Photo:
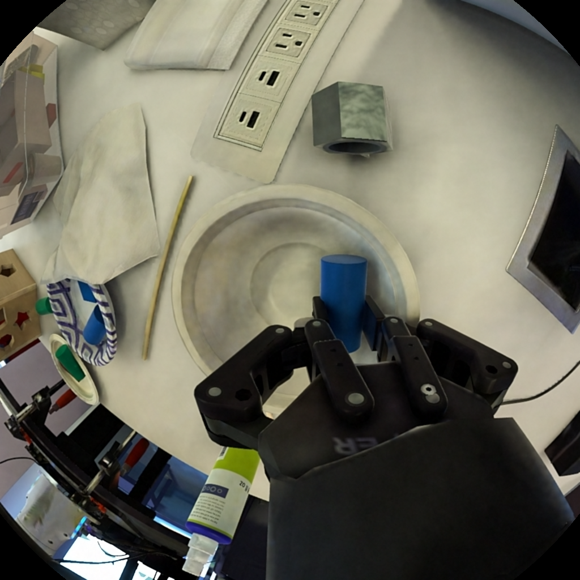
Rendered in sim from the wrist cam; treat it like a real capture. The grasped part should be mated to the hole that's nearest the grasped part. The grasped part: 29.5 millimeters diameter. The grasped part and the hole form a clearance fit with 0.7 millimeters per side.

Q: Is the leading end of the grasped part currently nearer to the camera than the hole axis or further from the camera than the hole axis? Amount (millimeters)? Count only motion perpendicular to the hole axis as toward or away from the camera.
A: Hard to tell from this view: somewhere between 1 mm nearer and 11 mm further. I'd look again from closer, or from another side.
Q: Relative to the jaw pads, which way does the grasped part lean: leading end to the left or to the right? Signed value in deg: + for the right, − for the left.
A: 0
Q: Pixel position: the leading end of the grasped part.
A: [344, 258]
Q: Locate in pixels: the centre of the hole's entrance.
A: [354, 147]
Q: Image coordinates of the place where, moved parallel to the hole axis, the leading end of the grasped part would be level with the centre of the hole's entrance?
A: [343, 148]
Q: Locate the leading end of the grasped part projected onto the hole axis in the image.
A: [354, 259]
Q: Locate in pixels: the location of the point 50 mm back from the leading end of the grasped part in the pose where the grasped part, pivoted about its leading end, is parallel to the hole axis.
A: [340, 330]
